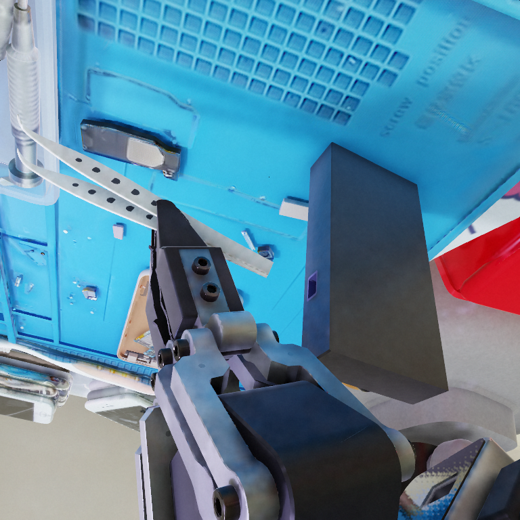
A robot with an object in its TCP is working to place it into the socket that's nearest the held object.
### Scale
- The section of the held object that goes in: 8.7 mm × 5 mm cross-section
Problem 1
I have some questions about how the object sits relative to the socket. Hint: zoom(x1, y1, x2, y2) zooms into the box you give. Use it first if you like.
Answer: zoom(190, 210, 330, 350)
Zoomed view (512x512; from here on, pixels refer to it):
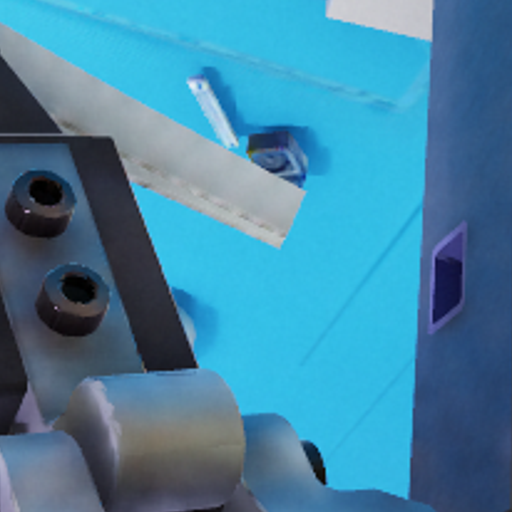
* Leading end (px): (292, 220)
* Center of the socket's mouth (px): (447, 277)
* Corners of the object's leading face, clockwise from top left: (307, 188), (288, 233), (277, 251), (297, 207)
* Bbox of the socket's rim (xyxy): [432, 229, 463, 326]
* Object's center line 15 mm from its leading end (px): (162, 155)
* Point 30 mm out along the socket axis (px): (195, 181)
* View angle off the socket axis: 65 degrees
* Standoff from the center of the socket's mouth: 1.88 cm
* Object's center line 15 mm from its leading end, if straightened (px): (161, 169)
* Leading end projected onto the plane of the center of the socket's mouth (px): (447, 279)
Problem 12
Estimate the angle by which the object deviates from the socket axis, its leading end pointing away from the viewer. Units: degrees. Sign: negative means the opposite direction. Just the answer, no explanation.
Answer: -17
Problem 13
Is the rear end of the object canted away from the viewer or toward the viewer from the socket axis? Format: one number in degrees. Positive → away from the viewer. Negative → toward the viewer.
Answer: 17
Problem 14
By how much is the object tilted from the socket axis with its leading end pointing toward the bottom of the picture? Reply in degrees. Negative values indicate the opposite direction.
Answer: 6
